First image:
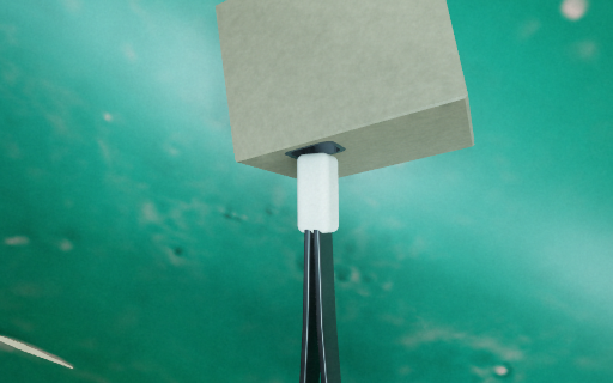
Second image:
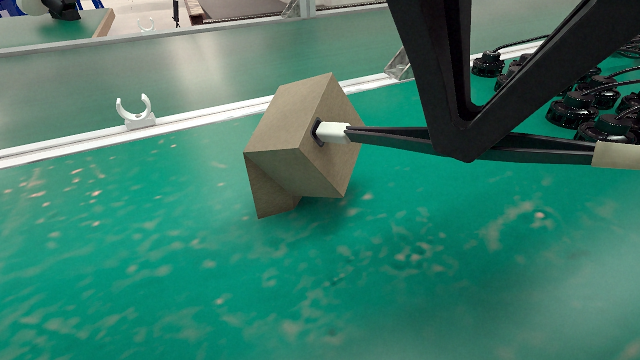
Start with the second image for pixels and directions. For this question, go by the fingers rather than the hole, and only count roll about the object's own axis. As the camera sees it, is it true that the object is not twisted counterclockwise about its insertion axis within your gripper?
No

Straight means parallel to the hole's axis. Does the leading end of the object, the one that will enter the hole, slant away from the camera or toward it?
away

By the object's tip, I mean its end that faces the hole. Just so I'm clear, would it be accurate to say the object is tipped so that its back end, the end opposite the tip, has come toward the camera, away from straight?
Yes

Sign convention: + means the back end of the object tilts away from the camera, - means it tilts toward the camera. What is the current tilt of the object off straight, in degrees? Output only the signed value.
-5

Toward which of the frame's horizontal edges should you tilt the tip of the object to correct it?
Toward the bottom edge
